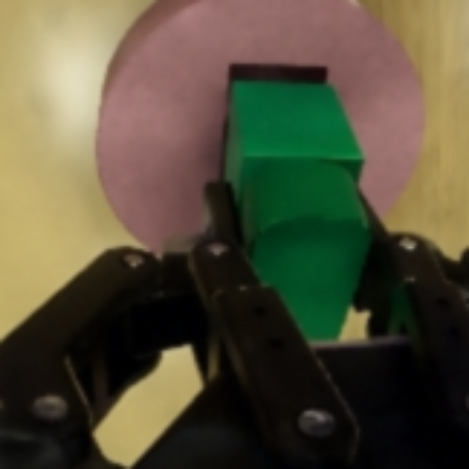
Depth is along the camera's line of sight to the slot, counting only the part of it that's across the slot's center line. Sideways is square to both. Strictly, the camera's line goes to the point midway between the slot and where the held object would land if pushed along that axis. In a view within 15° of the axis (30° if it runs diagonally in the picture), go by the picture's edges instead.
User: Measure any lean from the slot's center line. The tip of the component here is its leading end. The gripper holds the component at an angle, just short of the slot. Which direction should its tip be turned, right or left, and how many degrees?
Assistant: Left, 6 degrees

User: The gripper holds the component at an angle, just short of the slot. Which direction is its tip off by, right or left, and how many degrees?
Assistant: Right, 6 degrees

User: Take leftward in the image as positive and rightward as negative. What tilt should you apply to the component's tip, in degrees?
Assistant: 6°

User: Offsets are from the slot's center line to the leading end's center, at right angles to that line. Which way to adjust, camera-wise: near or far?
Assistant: Near.

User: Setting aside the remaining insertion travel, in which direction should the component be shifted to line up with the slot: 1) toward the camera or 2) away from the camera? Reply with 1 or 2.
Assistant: 1

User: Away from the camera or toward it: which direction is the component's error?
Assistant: Away from the camera.

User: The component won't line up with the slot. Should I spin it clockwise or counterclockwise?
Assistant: Spin it 2° clockwise.

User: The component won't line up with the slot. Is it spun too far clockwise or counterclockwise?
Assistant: It's spun 2° too far counterclockwise.

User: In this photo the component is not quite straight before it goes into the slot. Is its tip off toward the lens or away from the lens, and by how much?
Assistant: Toward the lens, 3°

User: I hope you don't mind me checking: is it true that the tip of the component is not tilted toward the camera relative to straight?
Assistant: No
